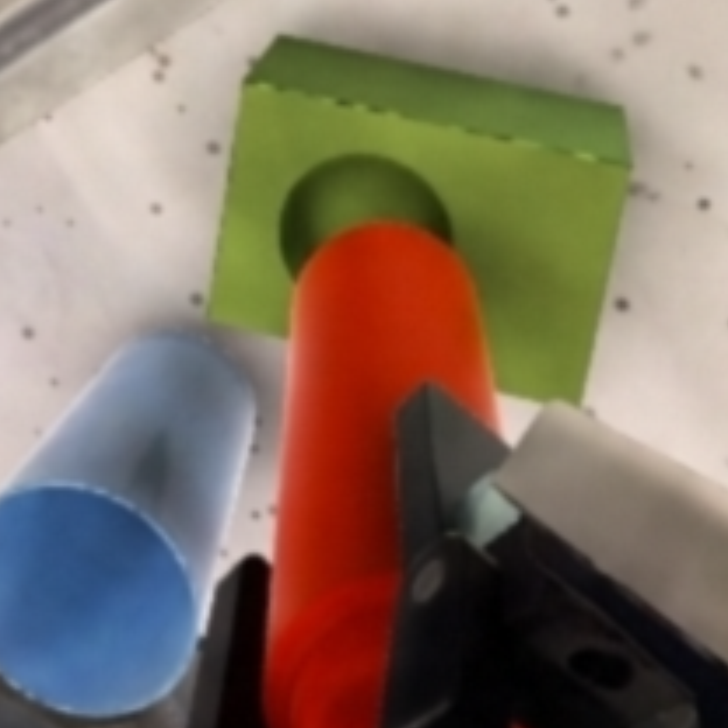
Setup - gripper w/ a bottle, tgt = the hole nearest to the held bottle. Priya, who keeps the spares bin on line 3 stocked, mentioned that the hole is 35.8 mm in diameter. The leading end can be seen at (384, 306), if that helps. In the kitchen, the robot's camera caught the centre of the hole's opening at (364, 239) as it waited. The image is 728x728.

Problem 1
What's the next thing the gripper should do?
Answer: Tilt the bottle's rear end 9.7 degrees left and 3.8 degrees away from the camera, pivoting on its leading end. Shift the bottle 7 mm left and 3 mm toward the camera. Then slide it straight in.

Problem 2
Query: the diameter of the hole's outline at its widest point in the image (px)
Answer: 179 px

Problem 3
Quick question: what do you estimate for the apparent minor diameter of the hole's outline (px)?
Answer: 164 px

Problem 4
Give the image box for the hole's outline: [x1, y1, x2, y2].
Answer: [278, 153, 452, 323]

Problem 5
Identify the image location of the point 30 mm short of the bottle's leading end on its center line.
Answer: (392, 395)

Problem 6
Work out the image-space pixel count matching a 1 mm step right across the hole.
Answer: 5.1

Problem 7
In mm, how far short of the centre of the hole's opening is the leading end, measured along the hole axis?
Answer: 17 mm

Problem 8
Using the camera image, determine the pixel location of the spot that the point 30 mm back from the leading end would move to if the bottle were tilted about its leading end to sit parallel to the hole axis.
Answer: (358, 397)

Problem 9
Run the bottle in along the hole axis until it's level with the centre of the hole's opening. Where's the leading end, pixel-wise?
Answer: (395, 265)
